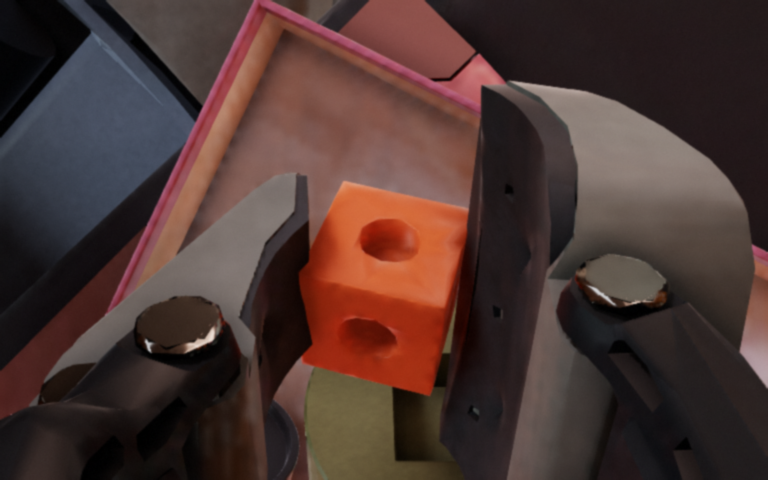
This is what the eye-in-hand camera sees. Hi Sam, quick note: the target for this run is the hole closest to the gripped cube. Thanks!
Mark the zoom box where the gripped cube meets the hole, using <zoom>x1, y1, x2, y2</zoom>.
<zoom>140, 30, 590, 480</zoom>
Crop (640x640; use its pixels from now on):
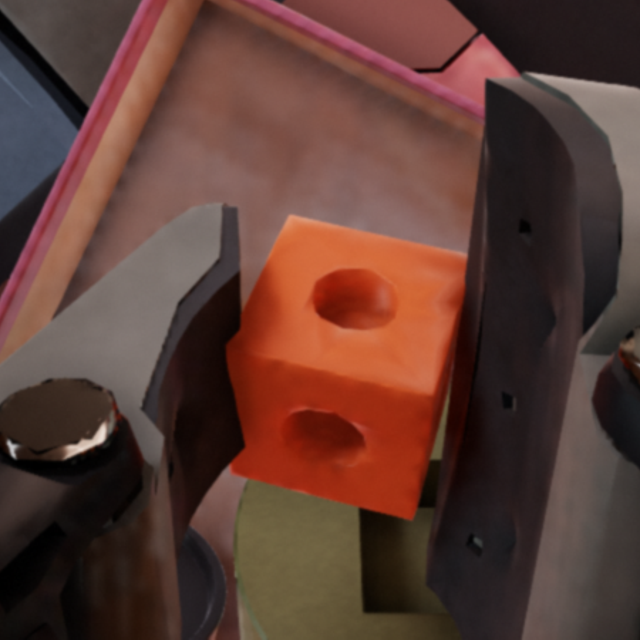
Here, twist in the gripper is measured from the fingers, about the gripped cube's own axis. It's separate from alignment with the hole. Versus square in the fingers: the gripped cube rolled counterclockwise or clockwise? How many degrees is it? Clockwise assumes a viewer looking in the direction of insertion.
16 degrees clockwise
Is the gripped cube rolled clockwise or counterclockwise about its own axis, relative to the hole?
clockwise
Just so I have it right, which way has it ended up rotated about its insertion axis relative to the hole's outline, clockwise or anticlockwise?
Clockwise
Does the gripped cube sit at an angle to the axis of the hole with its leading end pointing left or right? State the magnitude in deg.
1 degree left
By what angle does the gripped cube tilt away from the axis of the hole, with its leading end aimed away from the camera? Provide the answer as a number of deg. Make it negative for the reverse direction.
-1
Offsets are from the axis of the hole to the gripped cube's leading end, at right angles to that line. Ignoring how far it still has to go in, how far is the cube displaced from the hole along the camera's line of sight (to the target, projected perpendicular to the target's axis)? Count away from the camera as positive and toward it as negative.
-7.8 mm
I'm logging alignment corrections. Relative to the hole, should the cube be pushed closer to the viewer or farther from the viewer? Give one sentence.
It should be pushed farther from the viewer.
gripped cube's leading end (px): (344, 426)
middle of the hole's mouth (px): (447, 532)
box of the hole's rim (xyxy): [356, 459, 549, 613]
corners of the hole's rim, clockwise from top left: (356, 459), (523, 459), (549, 612), (362, 613)
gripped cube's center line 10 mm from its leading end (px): (350, 365)
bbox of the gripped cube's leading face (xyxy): [228, 342, 451, 523]
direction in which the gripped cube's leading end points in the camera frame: [-0.06, 0.71, 0.70]
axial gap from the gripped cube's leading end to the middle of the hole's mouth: 0.0299 m
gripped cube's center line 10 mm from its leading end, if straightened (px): (347, 366)
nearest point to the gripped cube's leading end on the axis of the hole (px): (473, 387)
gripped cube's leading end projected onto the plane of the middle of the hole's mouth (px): (338, 570)
